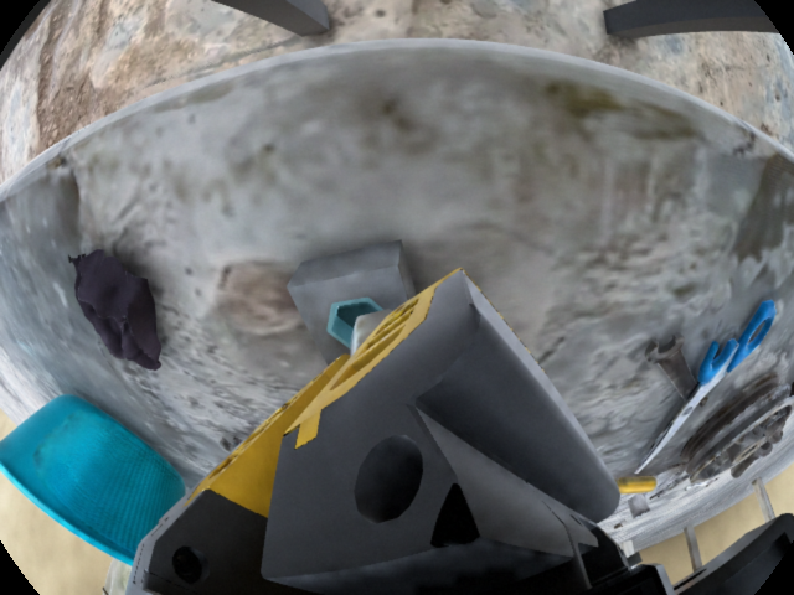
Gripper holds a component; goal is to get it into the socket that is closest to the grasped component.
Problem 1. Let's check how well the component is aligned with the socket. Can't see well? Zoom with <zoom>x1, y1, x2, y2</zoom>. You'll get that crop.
<zoom>290, 200, 460, 370</zoom>
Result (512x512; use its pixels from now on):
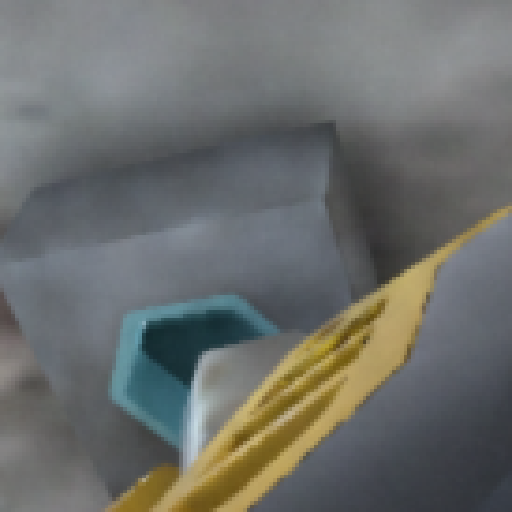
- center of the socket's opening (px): (210, 381)
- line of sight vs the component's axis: 41.8°
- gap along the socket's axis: 5 mm
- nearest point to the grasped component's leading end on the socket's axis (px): (203, 413)
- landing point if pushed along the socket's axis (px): (276, 371)
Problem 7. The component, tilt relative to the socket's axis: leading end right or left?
left
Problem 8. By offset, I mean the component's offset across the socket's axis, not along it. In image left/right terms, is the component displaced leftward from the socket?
No
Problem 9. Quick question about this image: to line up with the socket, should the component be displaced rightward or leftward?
It should be displaced leftward.
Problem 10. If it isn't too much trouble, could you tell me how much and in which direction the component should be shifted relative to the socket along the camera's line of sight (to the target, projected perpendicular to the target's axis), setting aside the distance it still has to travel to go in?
3 mm away from the camera
